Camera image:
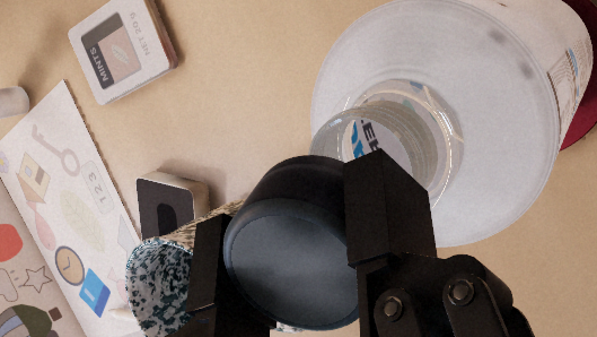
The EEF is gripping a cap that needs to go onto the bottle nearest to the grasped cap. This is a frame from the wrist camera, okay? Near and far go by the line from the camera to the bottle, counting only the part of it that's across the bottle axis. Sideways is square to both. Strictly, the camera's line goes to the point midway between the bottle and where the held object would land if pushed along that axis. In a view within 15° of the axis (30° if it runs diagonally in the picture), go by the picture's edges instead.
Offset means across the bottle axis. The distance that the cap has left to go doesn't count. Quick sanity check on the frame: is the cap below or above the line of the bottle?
Below
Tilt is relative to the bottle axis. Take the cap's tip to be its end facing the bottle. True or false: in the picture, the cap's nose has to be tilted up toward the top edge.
False
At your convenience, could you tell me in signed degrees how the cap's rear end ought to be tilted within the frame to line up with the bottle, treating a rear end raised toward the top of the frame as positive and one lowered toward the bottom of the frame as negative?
+15°
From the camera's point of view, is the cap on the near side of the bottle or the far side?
The far side.
